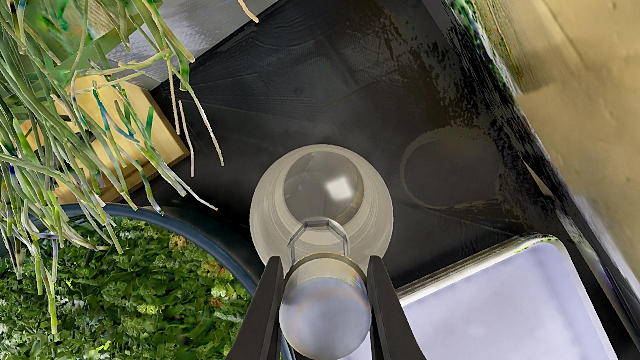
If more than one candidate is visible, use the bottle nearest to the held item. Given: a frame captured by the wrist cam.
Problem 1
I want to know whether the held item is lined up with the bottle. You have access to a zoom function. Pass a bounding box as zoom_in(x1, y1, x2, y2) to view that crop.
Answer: zoom_in(200, 130, 430, 360)
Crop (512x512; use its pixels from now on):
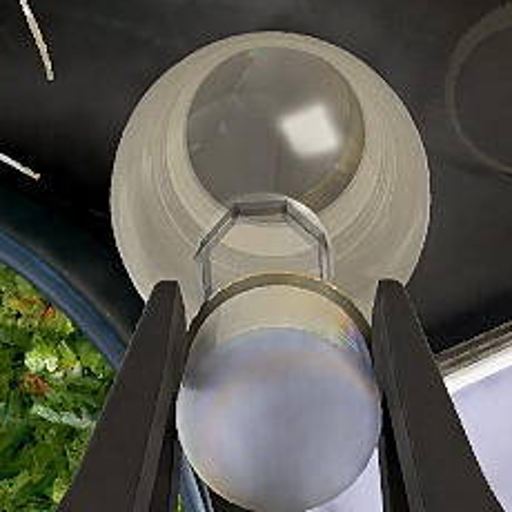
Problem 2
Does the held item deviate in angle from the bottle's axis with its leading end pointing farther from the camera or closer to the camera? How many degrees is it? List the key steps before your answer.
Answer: If it were straight, the held item would be seen about 21° from end-on
It's seen about 25° from end-on
Its tail end leans 25 - 21 = 4° farther from the camera, so its leading end points closer to the camera
Answer: 4 deg closer
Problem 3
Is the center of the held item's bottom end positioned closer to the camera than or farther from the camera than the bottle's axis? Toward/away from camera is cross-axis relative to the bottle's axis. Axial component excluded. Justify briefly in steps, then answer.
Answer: Leading end at (279, 365), bottle at (262, 282)
Gap along the axis ≈ 9.0 mm
Pushed straight on, it lands at (279, 345)
Its miss has a component of 62.2 px farther from the camera
Scale that way ≈ 5.57 px/mm
Offset = 62.2 / 5.57 = 11.2 mm
Answer: Farther
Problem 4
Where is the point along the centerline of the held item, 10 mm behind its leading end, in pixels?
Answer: (278, 395)
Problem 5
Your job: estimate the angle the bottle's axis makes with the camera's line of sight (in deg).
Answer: 16
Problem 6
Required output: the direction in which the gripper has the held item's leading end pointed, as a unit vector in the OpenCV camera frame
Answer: [0.02, -0.13, 0.99]
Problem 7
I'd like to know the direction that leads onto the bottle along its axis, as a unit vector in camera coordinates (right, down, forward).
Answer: [0.02, -0.06, 1.00]
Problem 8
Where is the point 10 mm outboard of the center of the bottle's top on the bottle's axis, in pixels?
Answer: (261, 300)
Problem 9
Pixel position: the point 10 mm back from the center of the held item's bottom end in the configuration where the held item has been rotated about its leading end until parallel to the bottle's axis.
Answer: (279, 390)
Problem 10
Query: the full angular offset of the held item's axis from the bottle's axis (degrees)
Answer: 4
